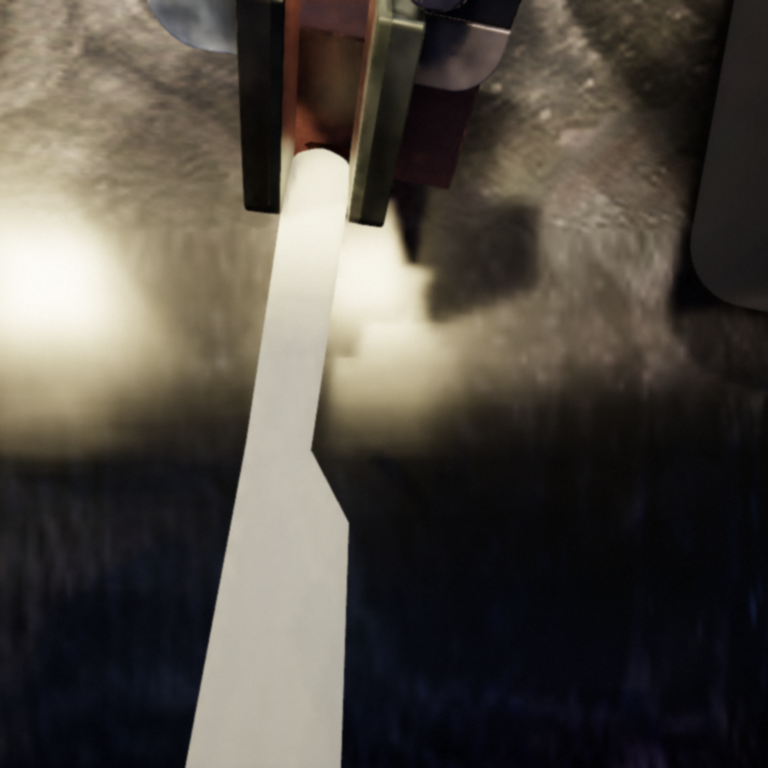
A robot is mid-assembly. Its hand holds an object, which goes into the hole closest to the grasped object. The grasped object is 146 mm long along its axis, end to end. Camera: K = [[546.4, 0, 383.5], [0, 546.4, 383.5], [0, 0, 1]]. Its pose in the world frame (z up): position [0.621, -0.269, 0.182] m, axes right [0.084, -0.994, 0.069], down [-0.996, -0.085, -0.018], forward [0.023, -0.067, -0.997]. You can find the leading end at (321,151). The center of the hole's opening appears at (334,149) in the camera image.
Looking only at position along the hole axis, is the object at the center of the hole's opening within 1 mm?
no
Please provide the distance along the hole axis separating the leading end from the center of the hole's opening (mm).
7 mm
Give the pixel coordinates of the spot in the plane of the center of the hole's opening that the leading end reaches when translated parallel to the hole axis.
(327,131)
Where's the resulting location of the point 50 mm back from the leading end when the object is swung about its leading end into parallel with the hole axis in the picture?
(268,338)
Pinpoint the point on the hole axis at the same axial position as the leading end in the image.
(329,170)
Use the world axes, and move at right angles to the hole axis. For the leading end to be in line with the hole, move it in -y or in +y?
-y
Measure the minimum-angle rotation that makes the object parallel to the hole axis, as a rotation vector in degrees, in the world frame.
[-3, 1, -5]
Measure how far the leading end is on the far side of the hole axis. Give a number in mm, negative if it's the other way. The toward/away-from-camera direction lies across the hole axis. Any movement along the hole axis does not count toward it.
-4
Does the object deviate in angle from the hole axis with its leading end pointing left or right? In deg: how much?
left, 6 degrees
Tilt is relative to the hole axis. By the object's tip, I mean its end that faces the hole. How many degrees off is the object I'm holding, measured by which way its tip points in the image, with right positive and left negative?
-6°
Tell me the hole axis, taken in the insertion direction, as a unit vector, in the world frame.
[0.84, -0.07, -0.54]
